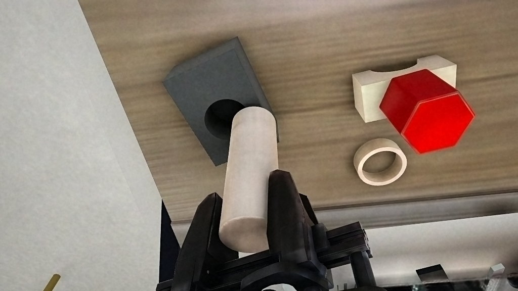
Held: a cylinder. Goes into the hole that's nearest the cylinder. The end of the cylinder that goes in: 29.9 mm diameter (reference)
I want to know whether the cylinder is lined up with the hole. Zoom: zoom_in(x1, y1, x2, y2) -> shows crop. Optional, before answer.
zoom_in(90, 41, 340, 291)
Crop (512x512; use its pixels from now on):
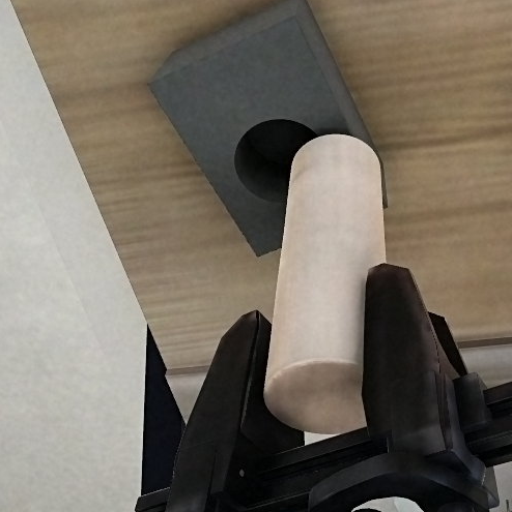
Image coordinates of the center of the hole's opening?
(281, 162)
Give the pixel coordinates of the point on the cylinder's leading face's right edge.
(380, 175)
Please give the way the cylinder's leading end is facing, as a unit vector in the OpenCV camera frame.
[0.02, -0.64, 0.77]
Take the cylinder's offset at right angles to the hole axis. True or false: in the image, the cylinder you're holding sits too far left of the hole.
False
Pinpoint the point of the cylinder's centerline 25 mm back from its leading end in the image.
(333, 218)
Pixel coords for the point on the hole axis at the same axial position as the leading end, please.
(280, 167)
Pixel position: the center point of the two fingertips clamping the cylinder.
(333, 313)
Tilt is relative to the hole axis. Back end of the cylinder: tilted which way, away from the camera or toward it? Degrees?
Away from the camera, 9°
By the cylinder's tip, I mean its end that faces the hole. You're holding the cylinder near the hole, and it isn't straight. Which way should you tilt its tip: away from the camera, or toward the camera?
away
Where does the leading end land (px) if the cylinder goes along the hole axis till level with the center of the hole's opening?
(336, 165)
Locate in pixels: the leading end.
(336, 170)
